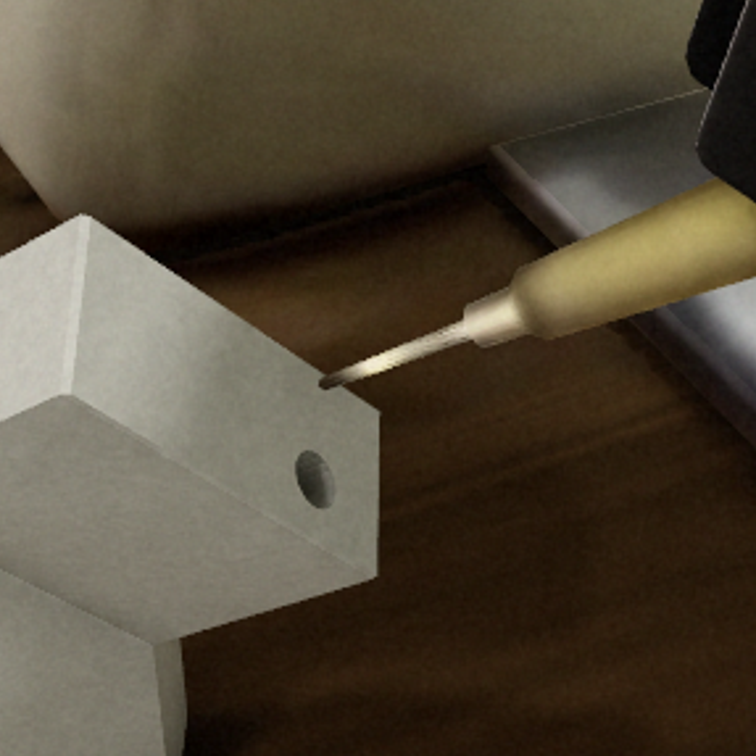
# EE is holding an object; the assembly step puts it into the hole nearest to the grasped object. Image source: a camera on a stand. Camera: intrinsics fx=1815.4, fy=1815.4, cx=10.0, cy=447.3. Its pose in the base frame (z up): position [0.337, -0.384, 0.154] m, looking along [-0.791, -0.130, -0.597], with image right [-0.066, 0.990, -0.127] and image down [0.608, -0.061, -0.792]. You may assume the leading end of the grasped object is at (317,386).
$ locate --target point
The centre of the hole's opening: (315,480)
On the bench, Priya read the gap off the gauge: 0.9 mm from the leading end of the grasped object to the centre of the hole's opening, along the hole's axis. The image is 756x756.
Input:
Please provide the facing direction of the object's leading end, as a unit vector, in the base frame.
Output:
[-0.30, -0.80, -0.53]

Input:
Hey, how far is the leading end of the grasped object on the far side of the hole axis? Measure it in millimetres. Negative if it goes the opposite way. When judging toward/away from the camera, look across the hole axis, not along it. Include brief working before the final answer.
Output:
Leading end at (317,386), hole at (315,480)
Gap along the axis ≈ 0.9 mm
Pushed straight in, it lands at (309,389)
Its miss has a component of 27.1 px away from the camera
Scale that way ≈ 6.23 px/mm
Offset = 27.1 / 6.23 = 4.3 mm
Answer: 4.3

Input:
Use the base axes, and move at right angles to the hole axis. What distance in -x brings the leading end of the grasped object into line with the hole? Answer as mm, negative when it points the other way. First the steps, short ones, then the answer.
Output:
Move down in the image ≈ 7.8 mm, along [0.59, 0.30, -0.75]
Move away from the camera ≈ -4.4 mm, along [-0.75, 0.56, -0.36]
x: 7.8 × 0.59 + -4.4 × -0.75 = 7.9 mm
Answer: -7.9

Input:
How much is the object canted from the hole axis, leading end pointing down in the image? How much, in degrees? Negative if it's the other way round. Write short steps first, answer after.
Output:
Leading end at (317,386)
30 mm back along its center line: (621,271)
If it were straight, that would be at (615,267)
The difference has a component of 5.6 px down in the image
At about 12.52 px/mm, that's 5.6 / 12.52 = 0.4 mm
Its back end leans asin(0.4 / 30) = 1° that way, so its leading end points up in the image
Answer: -1

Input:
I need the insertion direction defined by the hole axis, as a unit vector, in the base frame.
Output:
[-0.31, -0.77, -0.55]

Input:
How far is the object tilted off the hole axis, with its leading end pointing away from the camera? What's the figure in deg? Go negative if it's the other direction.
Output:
-2
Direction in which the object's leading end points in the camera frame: [-0.70, 0.29, 0.65]
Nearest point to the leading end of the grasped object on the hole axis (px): (324,477)
